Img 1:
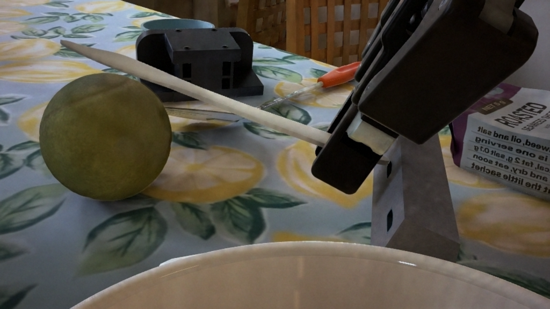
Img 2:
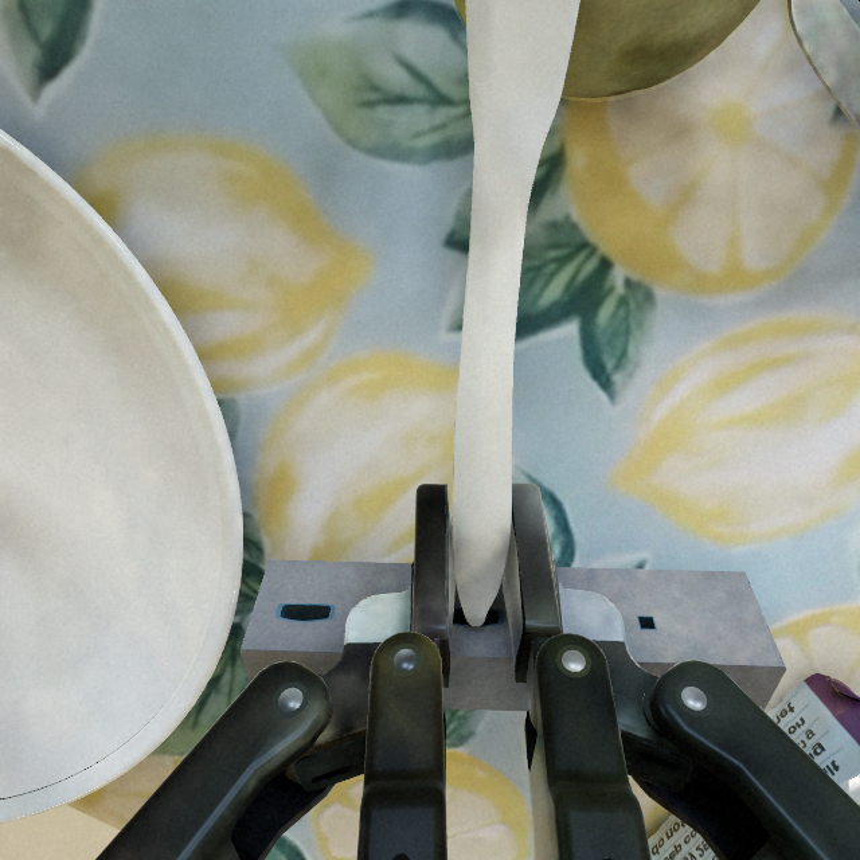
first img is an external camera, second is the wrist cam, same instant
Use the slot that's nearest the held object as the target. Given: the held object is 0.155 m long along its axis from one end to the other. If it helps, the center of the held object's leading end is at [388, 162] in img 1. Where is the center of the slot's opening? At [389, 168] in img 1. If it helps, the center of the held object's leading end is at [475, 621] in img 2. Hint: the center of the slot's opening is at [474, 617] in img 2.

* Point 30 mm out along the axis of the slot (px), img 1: [327, 140]
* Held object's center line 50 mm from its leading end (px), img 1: [281, 122]
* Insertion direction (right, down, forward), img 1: [0.91, 0.42, 0.03]
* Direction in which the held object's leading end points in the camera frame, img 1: [0.94, 0.35, -0.03]
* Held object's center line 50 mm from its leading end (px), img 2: [486, 437]
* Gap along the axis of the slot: 0.2 cm
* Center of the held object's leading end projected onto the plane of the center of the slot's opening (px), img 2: [475, 627]
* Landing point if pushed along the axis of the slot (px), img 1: [392, 164]

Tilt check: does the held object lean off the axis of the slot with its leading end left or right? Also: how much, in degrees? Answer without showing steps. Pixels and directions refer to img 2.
Left, 0.8°

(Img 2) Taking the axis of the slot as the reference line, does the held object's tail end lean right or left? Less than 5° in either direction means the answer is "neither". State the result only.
neither

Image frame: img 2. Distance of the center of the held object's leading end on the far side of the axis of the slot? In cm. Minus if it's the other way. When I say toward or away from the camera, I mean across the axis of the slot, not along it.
-0.3

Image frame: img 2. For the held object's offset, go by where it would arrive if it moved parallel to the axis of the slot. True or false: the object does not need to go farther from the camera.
False

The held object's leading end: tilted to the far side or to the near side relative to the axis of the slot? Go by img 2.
Near side

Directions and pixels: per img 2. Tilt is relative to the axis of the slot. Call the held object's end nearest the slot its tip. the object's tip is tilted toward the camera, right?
yes

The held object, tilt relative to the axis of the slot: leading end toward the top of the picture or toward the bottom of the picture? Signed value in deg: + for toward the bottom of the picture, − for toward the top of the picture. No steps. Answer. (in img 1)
-4.2
